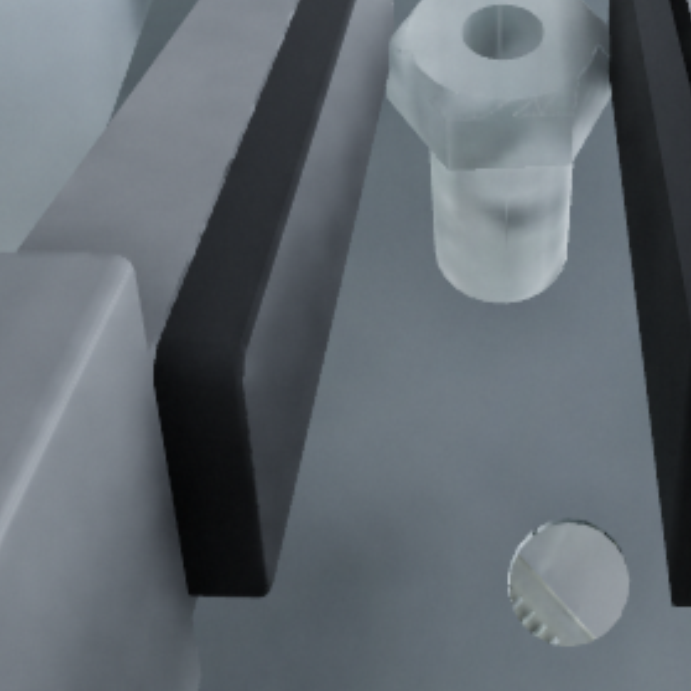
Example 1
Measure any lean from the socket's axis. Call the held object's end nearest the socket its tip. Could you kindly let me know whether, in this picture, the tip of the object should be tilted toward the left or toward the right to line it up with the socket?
The tip should be tilted toward the right.
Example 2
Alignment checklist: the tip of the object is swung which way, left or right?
left
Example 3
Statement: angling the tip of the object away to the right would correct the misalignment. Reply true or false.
true
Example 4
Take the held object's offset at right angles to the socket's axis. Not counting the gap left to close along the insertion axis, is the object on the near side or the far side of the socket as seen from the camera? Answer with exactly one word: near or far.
far
